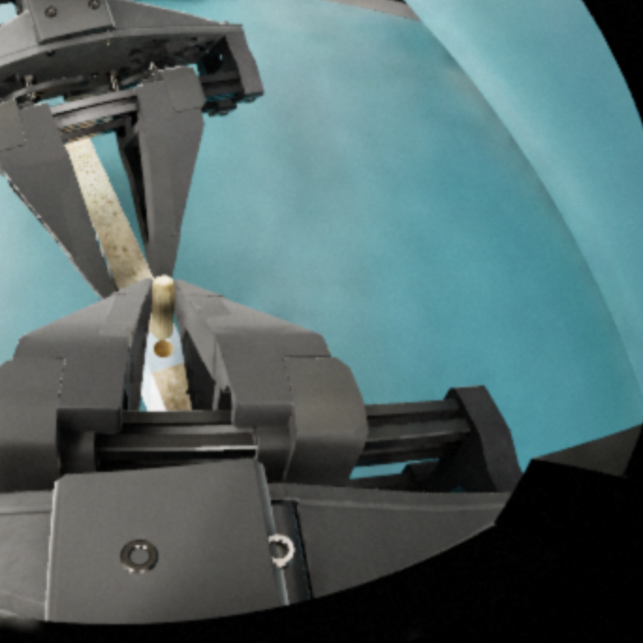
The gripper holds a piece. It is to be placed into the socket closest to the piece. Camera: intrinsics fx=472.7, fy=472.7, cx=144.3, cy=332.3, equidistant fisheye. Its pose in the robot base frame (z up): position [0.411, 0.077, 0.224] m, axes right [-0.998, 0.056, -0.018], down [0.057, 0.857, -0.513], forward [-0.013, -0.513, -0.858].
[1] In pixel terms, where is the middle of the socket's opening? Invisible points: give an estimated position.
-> x=163, y=348
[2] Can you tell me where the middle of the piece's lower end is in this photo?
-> x=162, y=334
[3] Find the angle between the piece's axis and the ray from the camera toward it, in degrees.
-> 49 degrees
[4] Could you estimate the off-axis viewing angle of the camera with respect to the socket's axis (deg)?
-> 29 degrees
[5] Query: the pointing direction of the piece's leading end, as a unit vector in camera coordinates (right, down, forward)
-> [0.00, 0.76, 0.65]
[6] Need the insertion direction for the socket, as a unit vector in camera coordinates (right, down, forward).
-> [0.02, 0.51, 0.86]
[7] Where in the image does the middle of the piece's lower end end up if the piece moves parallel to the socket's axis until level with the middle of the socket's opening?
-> x=162, y=347
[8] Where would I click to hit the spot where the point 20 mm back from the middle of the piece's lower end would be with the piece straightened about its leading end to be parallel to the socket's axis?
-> x=163, y=305
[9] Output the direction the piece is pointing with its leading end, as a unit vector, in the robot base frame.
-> [0.03, 0.31, -0.95]
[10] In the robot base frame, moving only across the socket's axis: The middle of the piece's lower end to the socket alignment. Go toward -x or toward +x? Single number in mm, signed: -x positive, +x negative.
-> 0.5
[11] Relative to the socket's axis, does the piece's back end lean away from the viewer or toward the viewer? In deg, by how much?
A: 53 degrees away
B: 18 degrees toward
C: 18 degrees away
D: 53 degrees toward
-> C
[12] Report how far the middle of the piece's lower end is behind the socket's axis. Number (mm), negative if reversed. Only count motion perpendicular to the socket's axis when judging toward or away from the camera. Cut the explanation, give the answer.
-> 0.7
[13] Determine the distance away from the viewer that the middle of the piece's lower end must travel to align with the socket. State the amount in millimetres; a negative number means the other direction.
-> -0.7
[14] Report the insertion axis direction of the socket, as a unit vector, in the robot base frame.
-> [0.00, 0.00, -1.00]
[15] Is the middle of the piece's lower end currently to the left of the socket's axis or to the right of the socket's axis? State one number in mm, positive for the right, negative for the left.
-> -0.6
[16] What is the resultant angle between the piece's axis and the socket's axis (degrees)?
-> 18 degrees
